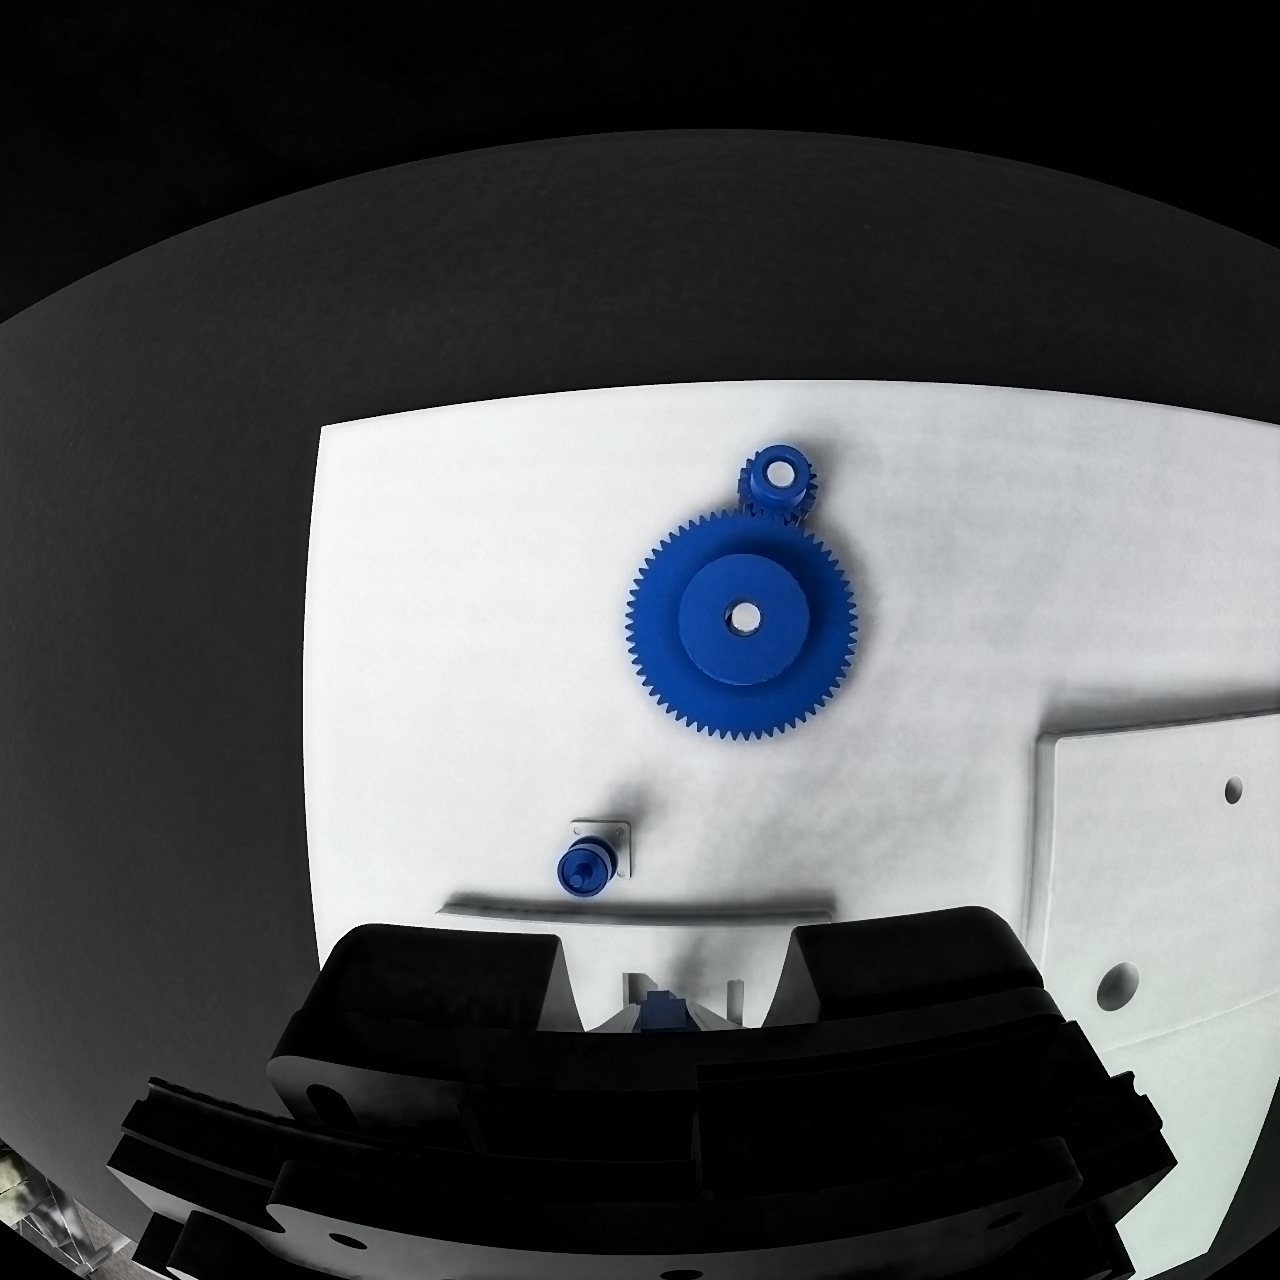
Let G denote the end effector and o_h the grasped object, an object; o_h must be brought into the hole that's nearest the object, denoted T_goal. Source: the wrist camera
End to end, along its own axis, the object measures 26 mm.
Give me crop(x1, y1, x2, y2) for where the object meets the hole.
crop(590, 930, 740, 1080)
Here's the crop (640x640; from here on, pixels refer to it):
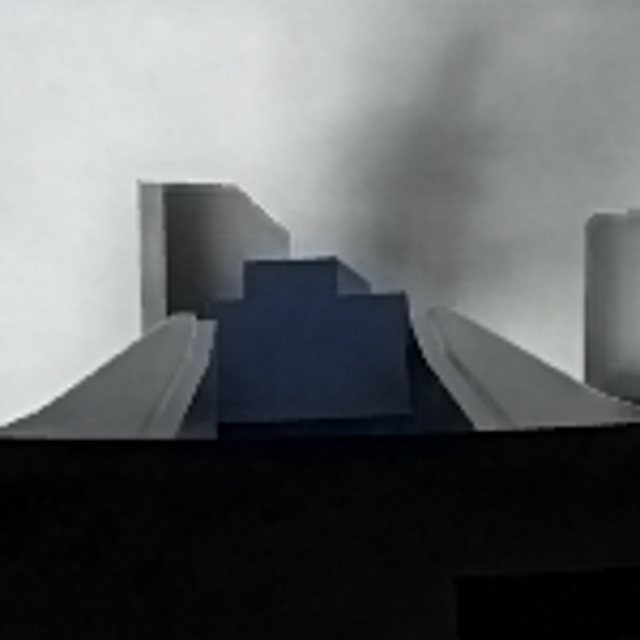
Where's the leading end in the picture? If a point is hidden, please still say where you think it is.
[311, 368]
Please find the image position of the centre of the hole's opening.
[215, 306]
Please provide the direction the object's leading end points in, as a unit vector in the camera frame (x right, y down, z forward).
[0.01, 0.08, 1.00]
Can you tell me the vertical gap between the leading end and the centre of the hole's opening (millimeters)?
8 mm
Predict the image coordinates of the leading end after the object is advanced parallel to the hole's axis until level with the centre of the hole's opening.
[322, 314]
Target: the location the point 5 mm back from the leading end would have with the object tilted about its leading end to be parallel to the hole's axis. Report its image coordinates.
[304, 402]
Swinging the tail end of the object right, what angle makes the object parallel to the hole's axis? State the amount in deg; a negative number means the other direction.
-5.8
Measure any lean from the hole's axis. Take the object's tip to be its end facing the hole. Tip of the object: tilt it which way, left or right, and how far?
5.8° to the right
